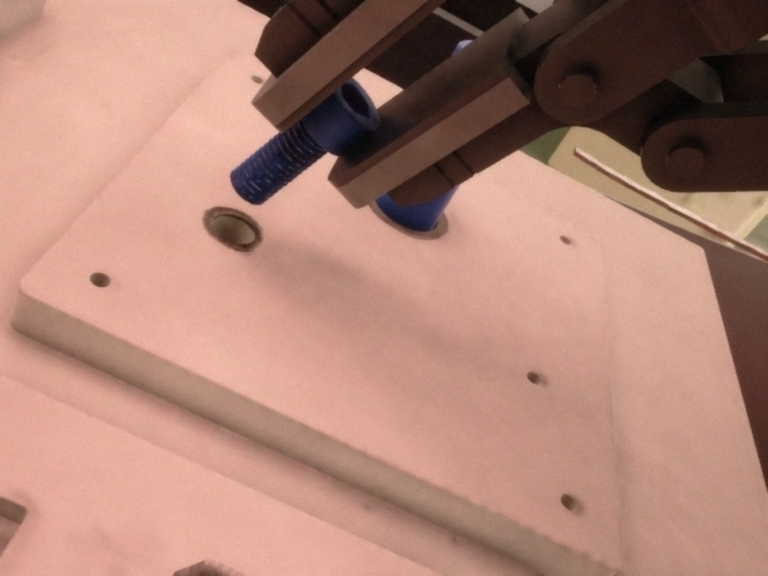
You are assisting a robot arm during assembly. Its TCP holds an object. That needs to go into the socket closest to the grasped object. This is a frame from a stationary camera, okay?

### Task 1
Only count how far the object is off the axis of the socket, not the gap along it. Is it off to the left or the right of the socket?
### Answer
left
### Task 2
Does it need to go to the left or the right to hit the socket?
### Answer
right
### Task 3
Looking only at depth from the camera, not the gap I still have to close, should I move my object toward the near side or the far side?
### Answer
Toward the far side.
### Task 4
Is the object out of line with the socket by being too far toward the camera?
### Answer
Yes
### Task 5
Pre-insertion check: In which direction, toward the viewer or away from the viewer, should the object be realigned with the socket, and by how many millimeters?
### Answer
Away from the viewer, 3 mm
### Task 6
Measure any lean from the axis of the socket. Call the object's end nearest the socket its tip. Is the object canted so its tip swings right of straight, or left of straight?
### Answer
Left
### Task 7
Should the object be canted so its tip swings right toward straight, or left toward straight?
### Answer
Right
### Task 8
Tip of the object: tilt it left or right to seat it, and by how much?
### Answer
Right by 23°
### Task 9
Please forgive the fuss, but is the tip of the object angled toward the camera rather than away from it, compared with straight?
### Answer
No
